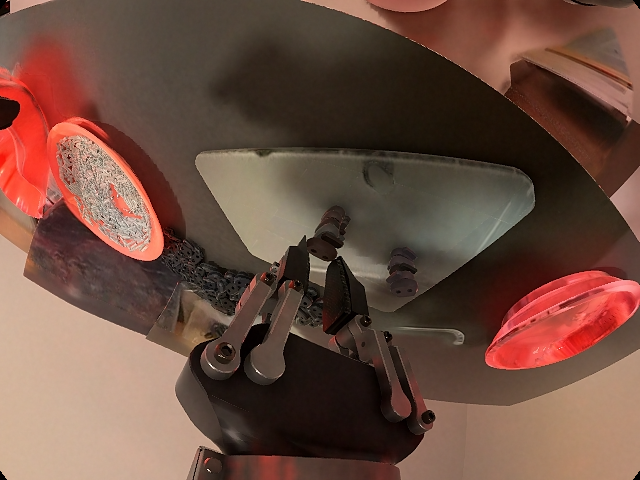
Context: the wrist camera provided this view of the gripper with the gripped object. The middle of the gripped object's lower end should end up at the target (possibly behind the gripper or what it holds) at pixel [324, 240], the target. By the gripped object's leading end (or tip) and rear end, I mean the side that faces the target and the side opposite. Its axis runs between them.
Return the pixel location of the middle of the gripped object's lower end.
(322, 245)

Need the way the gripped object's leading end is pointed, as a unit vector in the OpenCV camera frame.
[0.31, -0.81, 0.49]

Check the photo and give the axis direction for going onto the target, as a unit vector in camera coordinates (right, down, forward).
[0.20, -0.71, 0.67]

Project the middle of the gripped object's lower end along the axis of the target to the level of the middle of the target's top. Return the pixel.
(324, 237)

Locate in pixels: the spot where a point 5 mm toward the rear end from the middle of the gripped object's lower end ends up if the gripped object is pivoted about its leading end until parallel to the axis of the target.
(321, 250)

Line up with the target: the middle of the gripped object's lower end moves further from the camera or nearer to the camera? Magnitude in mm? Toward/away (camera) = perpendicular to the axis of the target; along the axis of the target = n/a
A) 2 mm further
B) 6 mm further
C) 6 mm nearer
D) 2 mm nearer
A

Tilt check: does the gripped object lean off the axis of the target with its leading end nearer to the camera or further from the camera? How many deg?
12 degrees nearer

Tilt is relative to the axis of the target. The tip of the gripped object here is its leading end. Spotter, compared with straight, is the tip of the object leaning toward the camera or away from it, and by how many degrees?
Toward the camera, 12°

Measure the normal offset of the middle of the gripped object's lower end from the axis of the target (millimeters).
2
